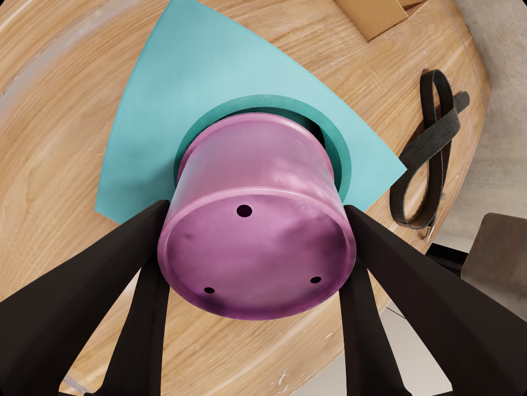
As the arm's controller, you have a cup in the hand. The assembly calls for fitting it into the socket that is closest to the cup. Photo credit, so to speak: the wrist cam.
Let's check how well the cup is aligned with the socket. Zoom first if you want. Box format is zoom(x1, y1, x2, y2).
zoom(80, 40, 360, 320)
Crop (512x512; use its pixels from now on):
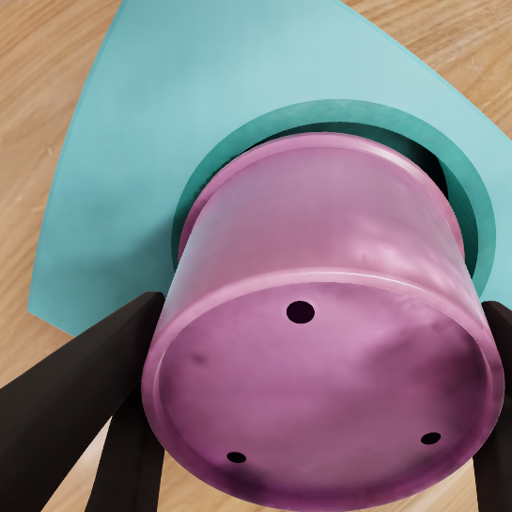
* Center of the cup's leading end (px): (321, 274)
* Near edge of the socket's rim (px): (329, 121)
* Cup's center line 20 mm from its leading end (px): (322, 334)
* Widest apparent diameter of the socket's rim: 288 px
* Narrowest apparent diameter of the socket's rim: 246 px
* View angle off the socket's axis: 34 degrees
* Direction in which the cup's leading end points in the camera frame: [-0.03, -0.53, 0.84]
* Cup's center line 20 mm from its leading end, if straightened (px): (323, 340)
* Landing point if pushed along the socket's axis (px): (321, 264)
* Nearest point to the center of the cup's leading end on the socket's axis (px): (336, 279)
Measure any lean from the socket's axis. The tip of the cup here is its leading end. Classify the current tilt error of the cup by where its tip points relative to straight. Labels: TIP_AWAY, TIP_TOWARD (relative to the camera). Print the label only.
TIP_AWAY
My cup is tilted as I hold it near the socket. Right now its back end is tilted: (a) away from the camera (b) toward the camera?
b
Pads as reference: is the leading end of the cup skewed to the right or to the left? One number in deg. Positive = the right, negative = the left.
0
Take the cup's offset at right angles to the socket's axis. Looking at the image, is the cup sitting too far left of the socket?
Yes
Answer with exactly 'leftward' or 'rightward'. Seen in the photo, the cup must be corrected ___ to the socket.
rightward
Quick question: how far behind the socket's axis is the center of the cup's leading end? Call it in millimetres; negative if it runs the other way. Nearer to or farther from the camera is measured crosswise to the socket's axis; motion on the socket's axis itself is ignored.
-1.3
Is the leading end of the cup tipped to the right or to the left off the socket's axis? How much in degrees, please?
0 degrees
